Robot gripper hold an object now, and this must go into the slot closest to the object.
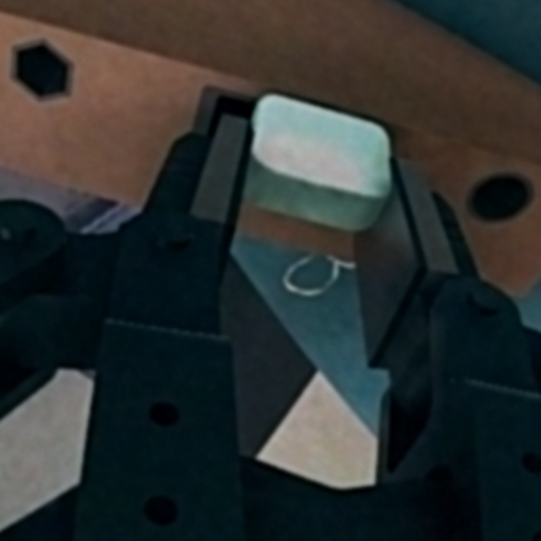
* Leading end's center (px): [318, 128]
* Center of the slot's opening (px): [281, 139]
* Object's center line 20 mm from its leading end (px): [313, 194]
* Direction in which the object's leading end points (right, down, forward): [0.07, -0.57, 0.82]
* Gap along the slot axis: 3.6 mm
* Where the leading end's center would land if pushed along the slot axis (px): [318, 117]
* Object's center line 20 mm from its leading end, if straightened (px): [316, 195]

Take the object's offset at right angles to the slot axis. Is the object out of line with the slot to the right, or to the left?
right

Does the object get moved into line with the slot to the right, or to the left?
left

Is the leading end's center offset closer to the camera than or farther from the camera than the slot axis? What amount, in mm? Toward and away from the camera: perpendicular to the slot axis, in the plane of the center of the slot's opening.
Closer, 6.3 mm

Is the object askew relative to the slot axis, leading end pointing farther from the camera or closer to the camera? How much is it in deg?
Farther, 1°

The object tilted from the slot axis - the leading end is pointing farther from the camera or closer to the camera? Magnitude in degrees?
Farther, 1°
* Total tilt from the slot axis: 2°
